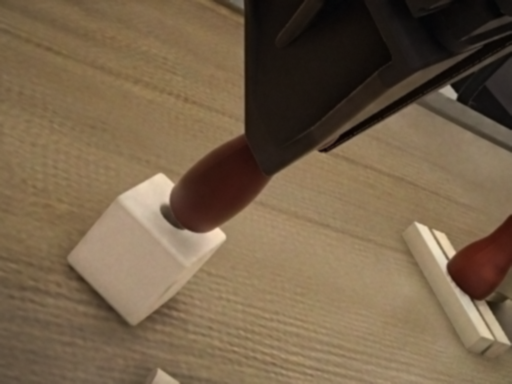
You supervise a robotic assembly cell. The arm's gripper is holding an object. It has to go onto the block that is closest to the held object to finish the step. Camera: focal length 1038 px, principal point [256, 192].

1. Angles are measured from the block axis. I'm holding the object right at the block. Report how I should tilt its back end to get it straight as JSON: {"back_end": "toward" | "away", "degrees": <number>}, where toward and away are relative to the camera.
{"back_end": "away", "degrees": 28}
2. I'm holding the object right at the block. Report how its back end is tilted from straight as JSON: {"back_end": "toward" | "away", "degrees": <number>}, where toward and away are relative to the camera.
{"back_end": "toward", "degrees": 28}
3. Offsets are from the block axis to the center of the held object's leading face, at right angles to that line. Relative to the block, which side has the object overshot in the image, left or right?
Right
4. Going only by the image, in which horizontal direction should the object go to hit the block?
Leftward
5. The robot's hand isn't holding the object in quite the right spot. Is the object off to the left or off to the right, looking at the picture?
It's off to the right.
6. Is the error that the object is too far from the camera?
No
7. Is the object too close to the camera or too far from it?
Too close
